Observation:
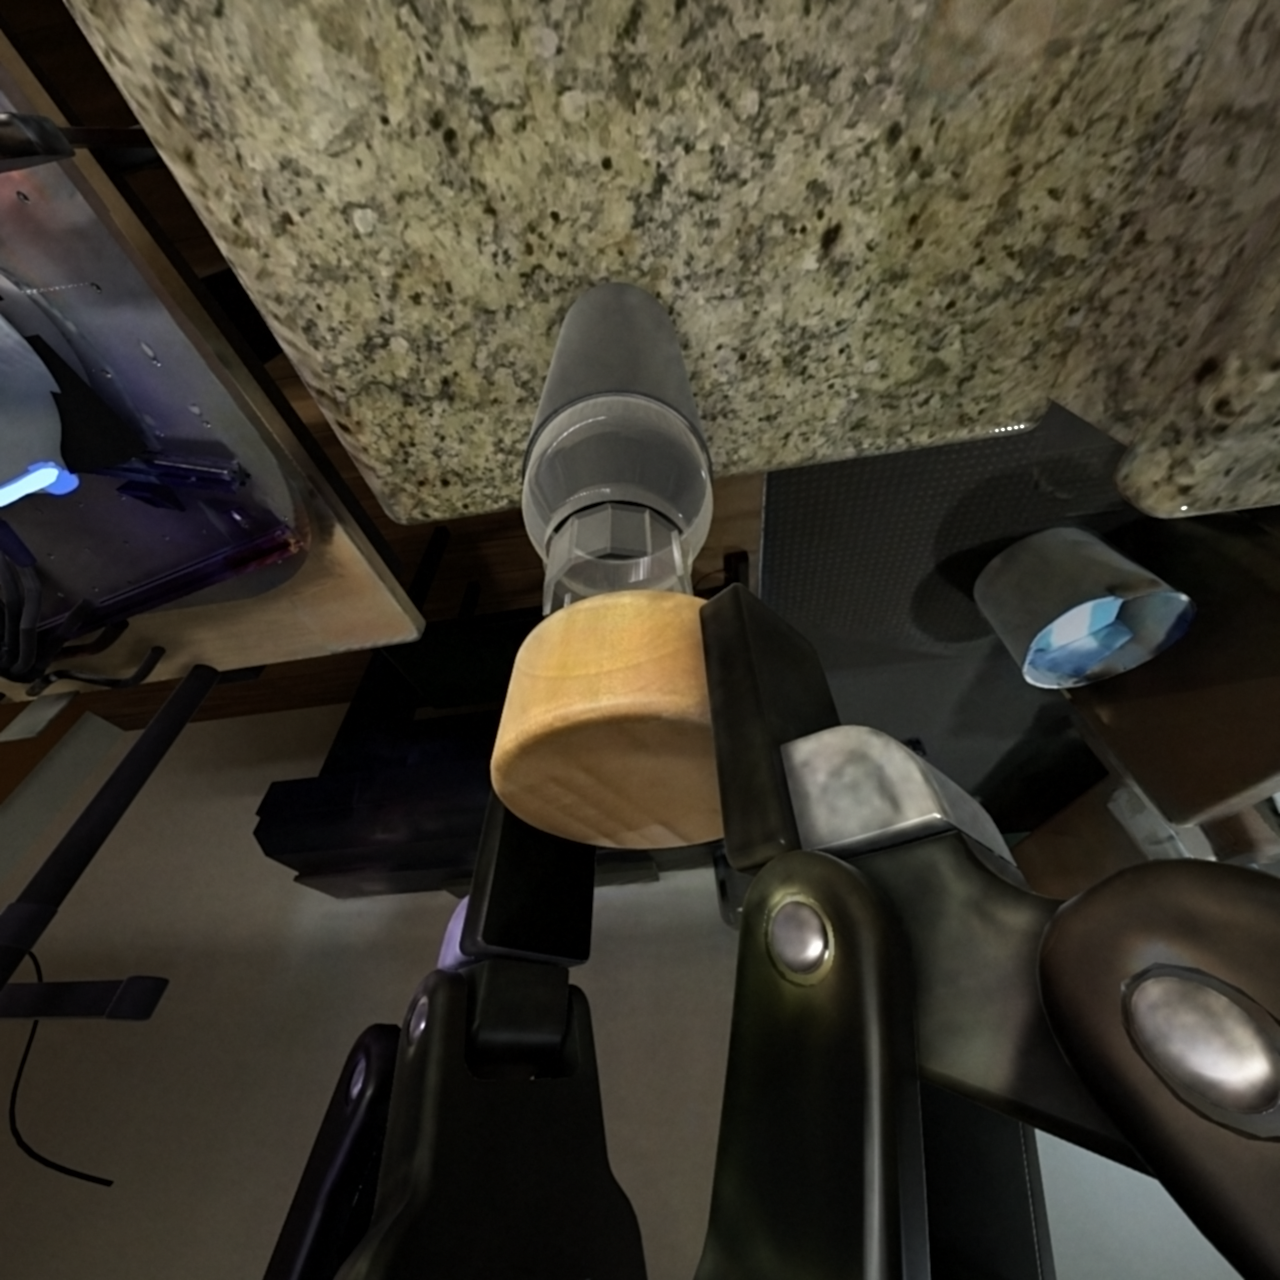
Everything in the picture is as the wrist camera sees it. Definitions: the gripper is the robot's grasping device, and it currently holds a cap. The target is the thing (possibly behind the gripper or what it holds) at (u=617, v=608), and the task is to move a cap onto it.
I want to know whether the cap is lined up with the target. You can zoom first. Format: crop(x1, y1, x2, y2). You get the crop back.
crop(300, 250, 940, 890)
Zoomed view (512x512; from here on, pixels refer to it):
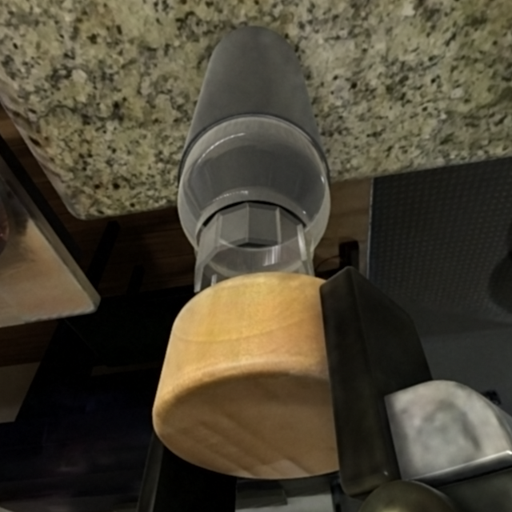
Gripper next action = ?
Shift the cap 5.6 mm left and 18.6 mm away from the camera. Then slide it straight on.
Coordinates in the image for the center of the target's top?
(254, 286)
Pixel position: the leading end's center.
(274, 347)
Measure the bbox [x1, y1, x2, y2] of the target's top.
[193, 237, 313, 325]
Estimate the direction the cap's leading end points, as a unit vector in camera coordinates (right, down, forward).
[0.00, -0.72, 0.69]
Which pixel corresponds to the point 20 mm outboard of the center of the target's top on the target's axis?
(253, 330)
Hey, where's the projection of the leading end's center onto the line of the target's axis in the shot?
(253, 387)
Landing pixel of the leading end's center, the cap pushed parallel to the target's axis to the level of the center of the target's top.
(269, 244)
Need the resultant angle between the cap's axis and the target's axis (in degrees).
2
